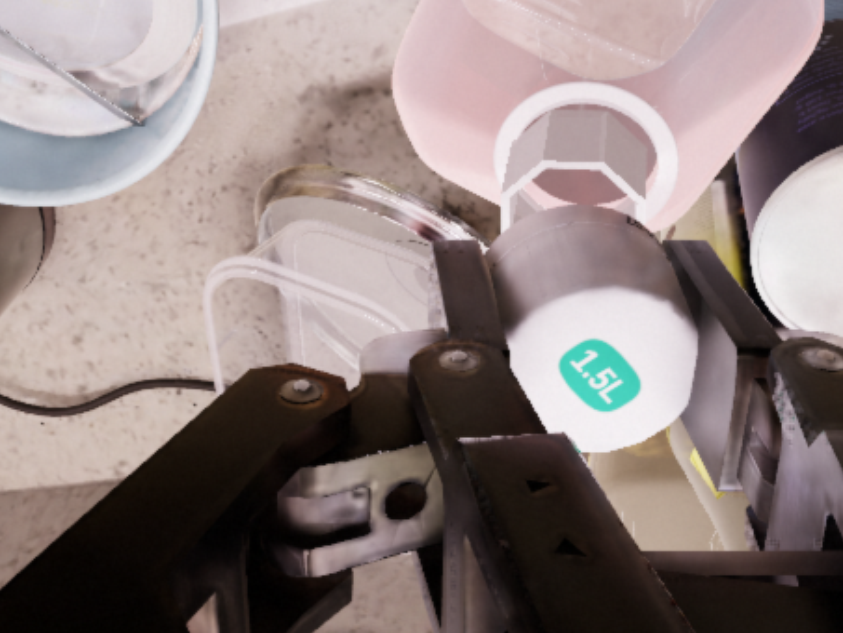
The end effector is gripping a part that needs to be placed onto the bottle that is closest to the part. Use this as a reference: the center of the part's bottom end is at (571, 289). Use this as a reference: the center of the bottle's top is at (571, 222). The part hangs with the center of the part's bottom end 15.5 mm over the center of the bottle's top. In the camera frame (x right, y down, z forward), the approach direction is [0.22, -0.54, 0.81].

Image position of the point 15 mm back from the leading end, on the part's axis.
(589, 345)
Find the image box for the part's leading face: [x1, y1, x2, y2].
[472, 203, 671, 369]
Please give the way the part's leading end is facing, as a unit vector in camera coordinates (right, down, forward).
[0.00, -0.47, 0.88]
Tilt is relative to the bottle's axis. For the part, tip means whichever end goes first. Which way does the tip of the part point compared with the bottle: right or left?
Left
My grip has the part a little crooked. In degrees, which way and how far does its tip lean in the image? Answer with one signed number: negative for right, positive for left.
13.1°
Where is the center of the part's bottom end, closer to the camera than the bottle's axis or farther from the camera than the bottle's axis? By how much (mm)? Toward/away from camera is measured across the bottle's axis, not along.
2.5 mm farther
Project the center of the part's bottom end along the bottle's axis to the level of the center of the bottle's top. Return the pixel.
(576, 235)
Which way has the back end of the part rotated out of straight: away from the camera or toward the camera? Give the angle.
Toward the camera, 5.1°
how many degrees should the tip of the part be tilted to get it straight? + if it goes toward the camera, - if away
+5.1°
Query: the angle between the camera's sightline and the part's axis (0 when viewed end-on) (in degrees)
34.4
